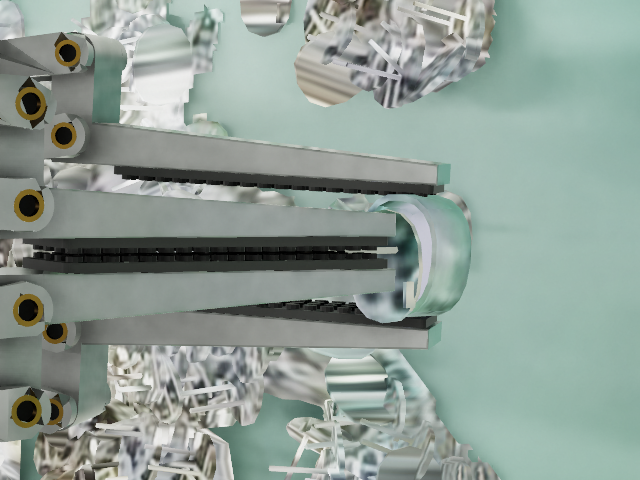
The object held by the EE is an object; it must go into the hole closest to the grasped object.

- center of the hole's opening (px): (395,255)
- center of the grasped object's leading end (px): (387,266)
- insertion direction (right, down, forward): [0.68, -0.01, 0.73]
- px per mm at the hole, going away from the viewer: 3.4
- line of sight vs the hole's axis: 41°
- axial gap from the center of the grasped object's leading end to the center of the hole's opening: 13 mm
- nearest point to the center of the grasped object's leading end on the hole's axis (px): (357,256)
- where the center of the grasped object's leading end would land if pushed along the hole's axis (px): (425,265)
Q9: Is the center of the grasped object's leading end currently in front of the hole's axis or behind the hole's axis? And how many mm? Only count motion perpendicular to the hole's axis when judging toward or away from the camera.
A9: in front, 8 mm
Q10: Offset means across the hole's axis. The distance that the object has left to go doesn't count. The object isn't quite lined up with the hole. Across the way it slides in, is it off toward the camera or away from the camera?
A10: toward
